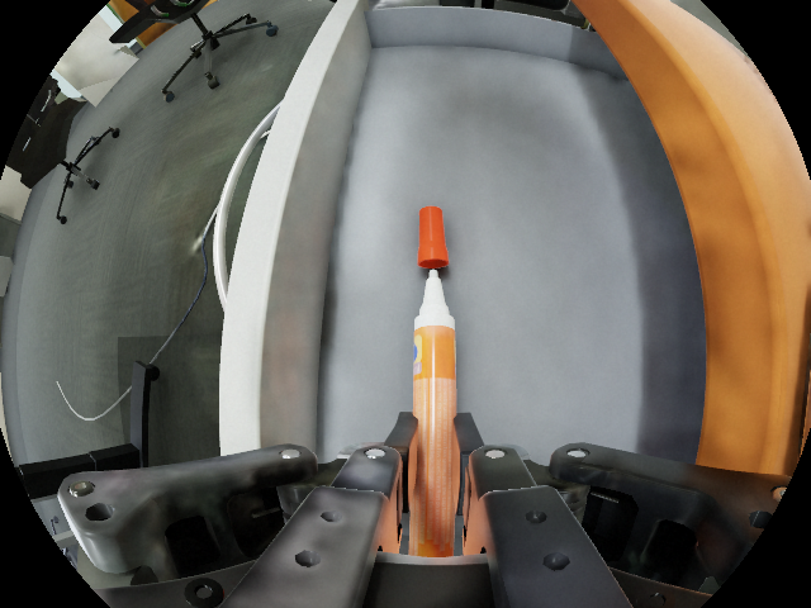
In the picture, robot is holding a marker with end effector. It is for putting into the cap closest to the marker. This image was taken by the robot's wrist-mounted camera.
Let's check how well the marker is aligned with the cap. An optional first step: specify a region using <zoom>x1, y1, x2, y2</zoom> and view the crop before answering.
<zoom>360, 220, 490, 350</zoom>
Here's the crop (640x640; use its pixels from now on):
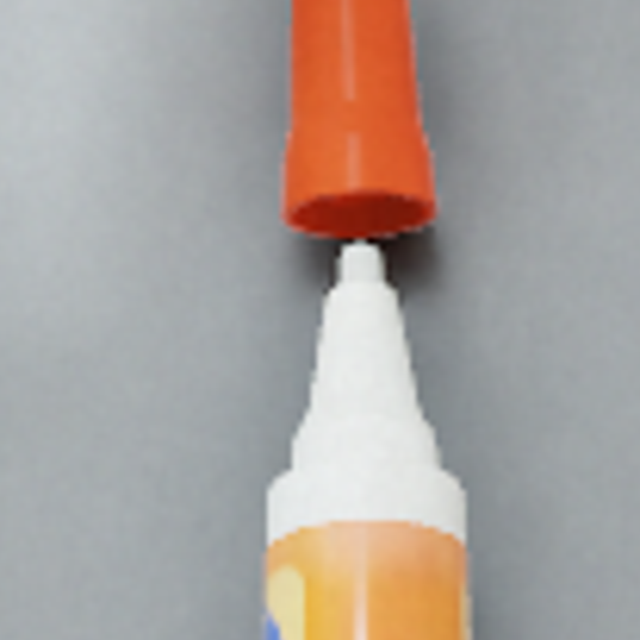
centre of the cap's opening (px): (359, 215)
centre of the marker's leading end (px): (360, 248)
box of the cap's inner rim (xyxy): [291, 194, 428, 236]
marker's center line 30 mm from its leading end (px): (366, 572)
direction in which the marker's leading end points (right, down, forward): [0.03, -0.90, 0.44]
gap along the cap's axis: 4.4 mm
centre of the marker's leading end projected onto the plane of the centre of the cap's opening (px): (358, 200)
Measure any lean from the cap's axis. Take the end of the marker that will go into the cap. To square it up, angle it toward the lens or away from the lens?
Toward the lens
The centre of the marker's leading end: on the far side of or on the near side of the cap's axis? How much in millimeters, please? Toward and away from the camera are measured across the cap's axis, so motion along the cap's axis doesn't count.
near side, 4.4 mm
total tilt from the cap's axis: 16°
